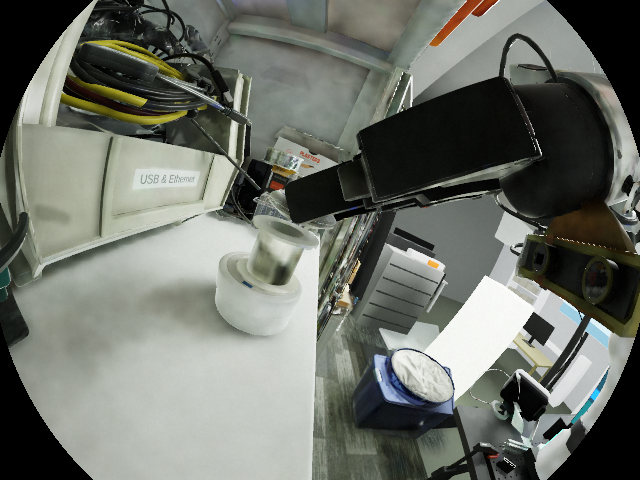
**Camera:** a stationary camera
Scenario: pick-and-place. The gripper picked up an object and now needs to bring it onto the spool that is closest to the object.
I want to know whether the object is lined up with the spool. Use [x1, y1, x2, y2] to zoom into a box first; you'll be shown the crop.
[230, 160, 390, 320]
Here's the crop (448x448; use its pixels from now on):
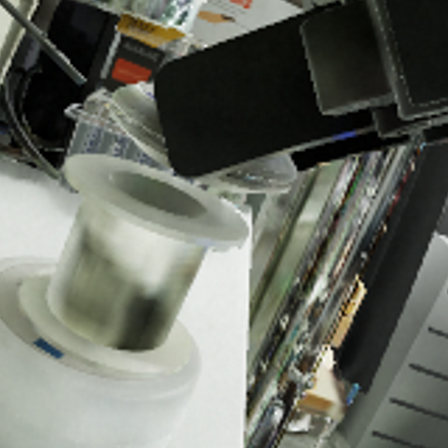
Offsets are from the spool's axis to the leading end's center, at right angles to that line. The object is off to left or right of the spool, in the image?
Right
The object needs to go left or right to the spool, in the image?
Left
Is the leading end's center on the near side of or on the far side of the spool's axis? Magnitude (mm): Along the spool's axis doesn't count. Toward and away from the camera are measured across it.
Hard to tell from this view: somewhere between 3.0 mm to the far side and 14.0 mm to the far side. I'd look again from closer, or from another side.
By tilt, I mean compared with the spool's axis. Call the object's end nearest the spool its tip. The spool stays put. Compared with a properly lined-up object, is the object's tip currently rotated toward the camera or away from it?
The tip is rotated 3° away from the camera.
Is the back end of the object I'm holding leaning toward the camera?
Yes.
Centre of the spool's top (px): (157, 192)
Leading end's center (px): (192, 163)
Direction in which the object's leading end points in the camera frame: [-0.43, 0.86, 0.27]
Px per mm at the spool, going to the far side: 1.1
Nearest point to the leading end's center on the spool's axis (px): (170, 159)
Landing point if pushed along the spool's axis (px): (180, 195)
